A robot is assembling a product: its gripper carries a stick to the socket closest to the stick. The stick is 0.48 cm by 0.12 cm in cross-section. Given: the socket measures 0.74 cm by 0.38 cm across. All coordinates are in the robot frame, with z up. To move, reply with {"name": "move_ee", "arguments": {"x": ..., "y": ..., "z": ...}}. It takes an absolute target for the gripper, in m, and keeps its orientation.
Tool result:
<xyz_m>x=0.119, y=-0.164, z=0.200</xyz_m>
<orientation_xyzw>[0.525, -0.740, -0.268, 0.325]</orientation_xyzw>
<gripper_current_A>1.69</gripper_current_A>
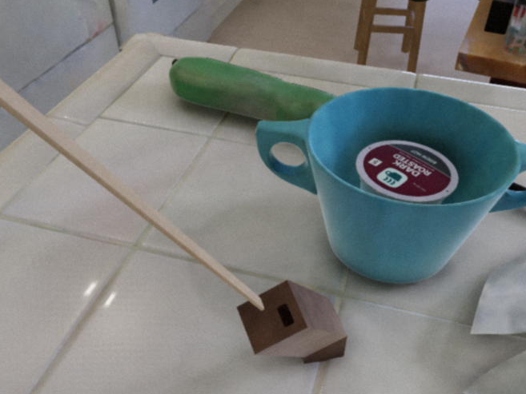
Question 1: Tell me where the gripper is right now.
x=0.119, y=-0.164, z=0.200
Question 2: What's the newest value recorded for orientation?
[0.525, -0.740, -0.268, 0.325]
